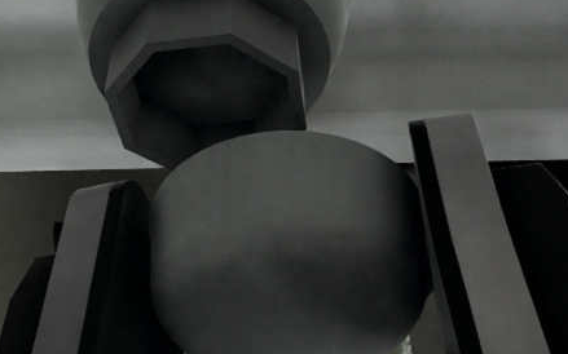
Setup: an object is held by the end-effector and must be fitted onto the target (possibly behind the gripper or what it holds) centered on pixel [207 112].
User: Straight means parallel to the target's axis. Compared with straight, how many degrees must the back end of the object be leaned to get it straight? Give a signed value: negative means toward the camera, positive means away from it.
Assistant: +2°
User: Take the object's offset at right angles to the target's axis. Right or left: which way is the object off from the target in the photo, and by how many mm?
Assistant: Right, 9.3 mm
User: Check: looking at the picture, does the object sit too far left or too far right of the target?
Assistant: Too far right
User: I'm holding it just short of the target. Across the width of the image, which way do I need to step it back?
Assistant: To the left.
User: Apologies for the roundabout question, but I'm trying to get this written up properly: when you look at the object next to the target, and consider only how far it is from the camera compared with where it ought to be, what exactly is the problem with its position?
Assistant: It's too far from the camera
